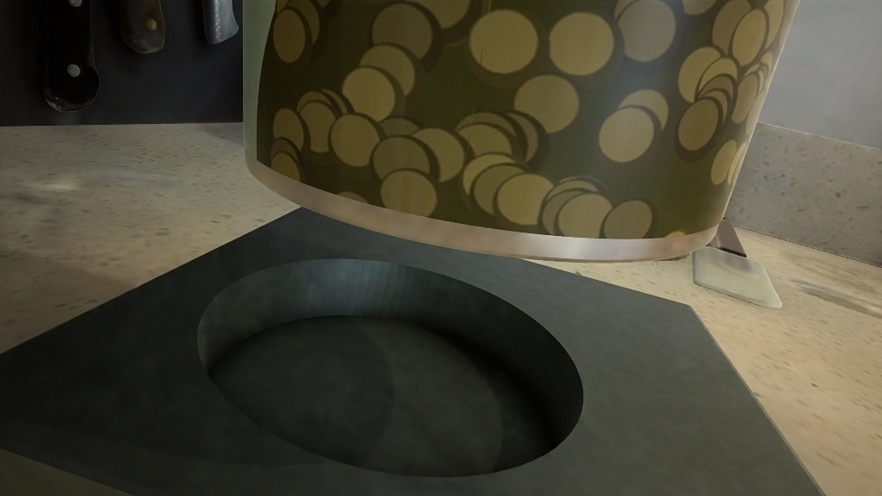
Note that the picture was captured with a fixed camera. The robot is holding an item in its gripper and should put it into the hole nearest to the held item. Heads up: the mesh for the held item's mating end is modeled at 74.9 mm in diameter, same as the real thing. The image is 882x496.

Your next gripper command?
Swing the item's back end 4.9° right and 2.2° to the far side, pivoting on its leading end. Shift the item 7.1 mm left and 5.9 mm to the far side. Then guide it straight in.
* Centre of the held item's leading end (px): x=478, y=175
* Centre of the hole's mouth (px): x=401, y=334
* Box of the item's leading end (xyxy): [245, 131, 715, 265]
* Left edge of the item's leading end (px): x=265, y=142
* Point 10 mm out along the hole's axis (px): x=410, y=290
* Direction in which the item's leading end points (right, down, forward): [-0.13, 0.92, 0.36]
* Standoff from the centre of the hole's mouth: 36.6 mm
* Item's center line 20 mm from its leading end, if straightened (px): x=509, y=53
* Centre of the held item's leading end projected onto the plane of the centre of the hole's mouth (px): x=432, y=357
